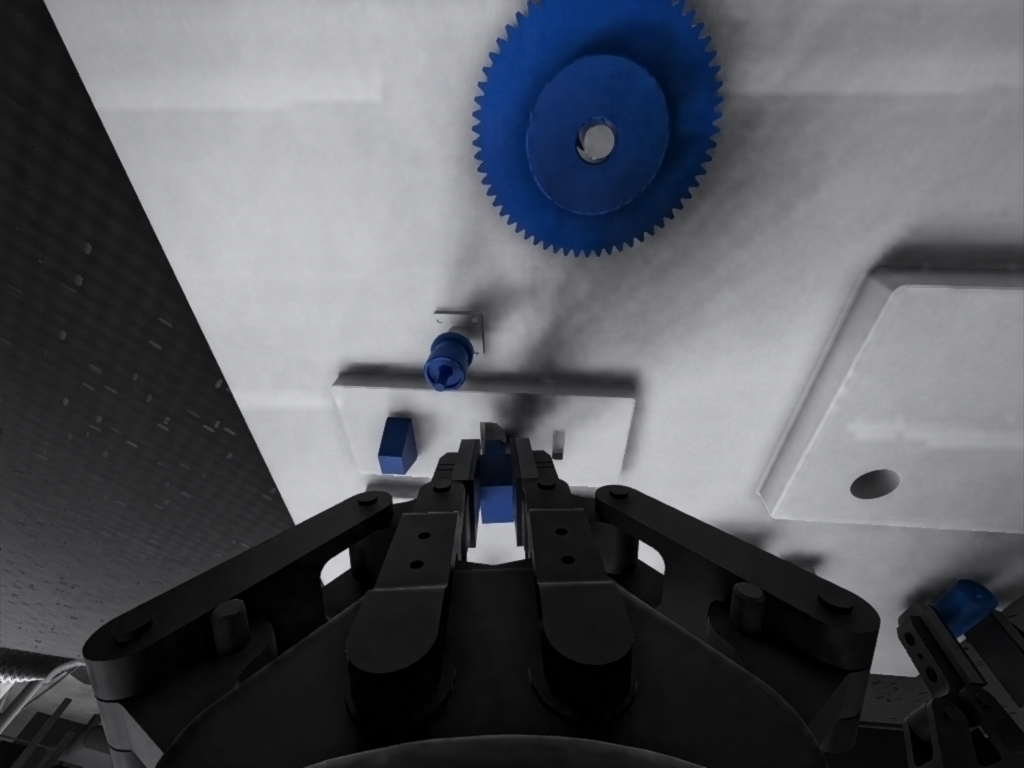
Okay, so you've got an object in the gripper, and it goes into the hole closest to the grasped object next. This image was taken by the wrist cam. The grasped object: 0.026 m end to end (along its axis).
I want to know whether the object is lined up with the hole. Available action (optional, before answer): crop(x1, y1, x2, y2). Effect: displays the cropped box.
crop(430, 380, 560, 510)
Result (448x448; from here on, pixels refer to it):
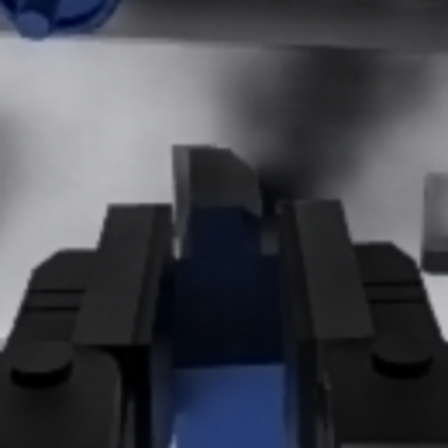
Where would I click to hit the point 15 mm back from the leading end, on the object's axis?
(229, 353)
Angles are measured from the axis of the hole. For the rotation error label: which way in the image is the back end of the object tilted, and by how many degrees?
Right, 7°
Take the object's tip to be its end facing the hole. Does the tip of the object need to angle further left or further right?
Further right
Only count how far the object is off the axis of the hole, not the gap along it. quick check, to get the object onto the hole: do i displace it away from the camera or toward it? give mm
toward the camera, 5.2 mm
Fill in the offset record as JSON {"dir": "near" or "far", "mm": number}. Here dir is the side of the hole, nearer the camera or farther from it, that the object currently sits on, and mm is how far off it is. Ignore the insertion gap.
{"dir": "far", "mm": 5.2}
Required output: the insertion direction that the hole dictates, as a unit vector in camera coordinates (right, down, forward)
[0.08, -0.58, 0.81]
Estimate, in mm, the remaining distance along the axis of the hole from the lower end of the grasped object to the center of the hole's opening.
2.4 mm
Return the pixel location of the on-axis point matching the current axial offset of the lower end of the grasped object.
(213, 222)
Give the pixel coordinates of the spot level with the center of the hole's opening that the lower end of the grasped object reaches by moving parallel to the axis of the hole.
(230, 242)
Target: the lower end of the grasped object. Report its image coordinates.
(228, 256)
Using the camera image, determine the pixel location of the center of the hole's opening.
(215, 208)
